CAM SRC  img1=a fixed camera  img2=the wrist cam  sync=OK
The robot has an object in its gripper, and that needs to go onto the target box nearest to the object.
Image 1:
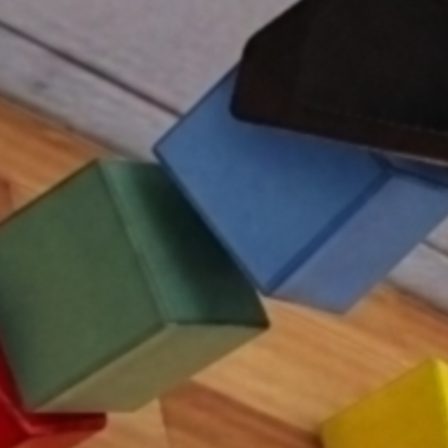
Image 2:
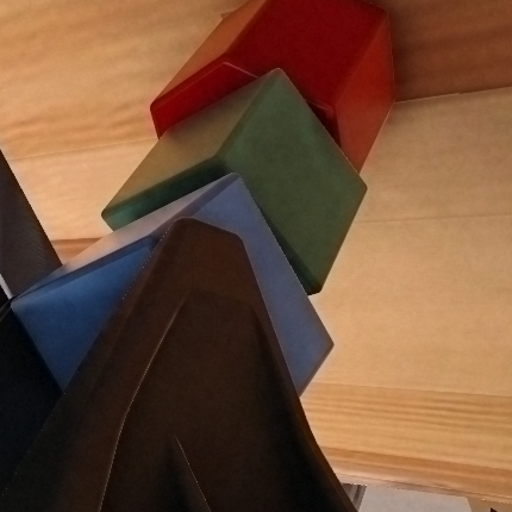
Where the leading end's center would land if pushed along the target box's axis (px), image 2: x=231, y=258
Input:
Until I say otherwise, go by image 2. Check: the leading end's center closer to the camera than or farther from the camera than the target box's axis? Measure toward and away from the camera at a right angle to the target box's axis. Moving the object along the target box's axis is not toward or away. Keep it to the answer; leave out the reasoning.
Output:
Closer
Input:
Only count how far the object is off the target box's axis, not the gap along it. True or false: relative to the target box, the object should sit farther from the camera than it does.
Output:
True
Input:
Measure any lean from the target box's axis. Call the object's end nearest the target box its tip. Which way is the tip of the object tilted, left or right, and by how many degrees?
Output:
Right, 9 degrees
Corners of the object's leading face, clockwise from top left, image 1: x=146, y=148, x=232, y=173, x=344, y=319, x=261, y=299
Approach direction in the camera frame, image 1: [-0.72, 0.48, 0.50]
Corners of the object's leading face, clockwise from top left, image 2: x=103, y=235, x=239, y=167, x=339, y=345, x=191, y=389
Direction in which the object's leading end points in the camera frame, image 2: [0.54, -0.35, 0.76]
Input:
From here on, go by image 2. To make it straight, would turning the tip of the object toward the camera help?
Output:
Yes
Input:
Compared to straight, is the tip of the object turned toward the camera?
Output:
No
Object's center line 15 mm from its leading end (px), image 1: x=315, y=167
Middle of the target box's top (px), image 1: x=187, y=241
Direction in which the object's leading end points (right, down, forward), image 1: [-0.68, 0.67, 0.29]
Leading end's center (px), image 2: x=213, y=287
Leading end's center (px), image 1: x=246, y=234
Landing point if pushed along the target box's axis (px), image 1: x=209, y=257
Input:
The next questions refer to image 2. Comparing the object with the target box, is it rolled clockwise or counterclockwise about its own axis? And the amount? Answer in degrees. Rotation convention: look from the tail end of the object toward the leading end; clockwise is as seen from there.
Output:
0°
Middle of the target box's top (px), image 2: x=203, y=253
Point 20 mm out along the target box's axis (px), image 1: x=287, y=178
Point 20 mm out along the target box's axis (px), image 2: x=152, y=334
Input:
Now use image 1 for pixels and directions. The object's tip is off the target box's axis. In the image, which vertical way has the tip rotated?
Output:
Down
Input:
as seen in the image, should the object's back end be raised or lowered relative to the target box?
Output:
it should be lowered.
